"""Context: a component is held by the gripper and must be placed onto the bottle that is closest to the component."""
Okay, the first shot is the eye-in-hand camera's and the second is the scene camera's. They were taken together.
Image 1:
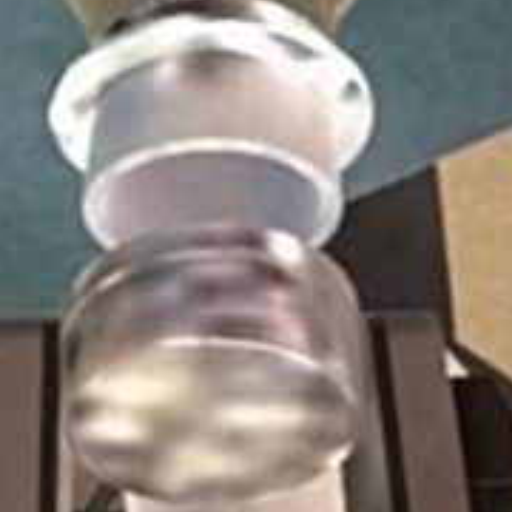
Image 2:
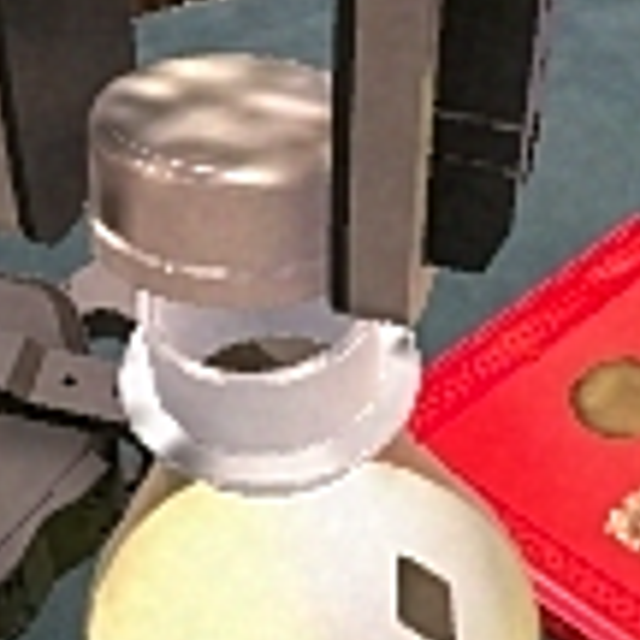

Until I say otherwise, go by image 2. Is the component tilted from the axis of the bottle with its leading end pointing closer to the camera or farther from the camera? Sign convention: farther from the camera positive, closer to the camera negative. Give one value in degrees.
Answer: -11
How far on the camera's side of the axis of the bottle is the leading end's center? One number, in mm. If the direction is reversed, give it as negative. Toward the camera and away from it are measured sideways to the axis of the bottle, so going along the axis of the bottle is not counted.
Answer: 2.2
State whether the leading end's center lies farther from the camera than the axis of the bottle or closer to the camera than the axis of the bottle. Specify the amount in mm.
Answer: 2.2 mm closer
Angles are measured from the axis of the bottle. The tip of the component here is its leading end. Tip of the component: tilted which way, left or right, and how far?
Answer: 6° to the left
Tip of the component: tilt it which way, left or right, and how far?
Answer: 6° to the right
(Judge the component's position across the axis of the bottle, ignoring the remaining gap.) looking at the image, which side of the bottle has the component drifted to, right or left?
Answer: left
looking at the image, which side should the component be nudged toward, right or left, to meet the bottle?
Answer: right
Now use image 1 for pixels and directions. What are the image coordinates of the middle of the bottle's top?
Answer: [212, 216]
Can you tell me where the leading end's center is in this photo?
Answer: [209, 323]
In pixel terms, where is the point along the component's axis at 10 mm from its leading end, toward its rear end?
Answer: [214, 409]
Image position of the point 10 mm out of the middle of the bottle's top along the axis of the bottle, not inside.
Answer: [214, 308]
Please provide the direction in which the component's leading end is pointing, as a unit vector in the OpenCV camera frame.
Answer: [-0.03, -0.81, 0.59]
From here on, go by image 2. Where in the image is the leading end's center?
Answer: [236, 229]
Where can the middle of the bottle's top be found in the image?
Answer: [257, 291]
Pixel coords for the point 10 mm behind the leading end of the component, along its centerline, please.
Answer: [237, 131]
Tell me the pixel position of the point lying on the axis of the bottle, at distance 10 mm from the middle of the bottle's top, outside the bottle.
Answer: [248, 215]
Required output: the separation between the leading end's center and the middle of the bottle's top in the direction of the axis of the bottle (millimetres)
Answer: 10.3
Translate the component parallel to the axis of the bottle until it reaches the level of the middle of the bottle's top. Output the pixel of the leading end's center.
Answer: [246, 308]
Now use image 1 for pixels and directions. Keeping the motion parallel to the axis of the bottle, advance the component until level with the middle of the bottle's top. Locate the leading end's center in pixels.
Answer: [208, 229]
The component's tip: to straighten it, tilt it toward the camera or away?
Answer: Toward, by 12°.
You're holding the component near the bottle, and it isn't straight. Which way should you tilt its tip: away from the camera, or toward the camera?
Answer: toward
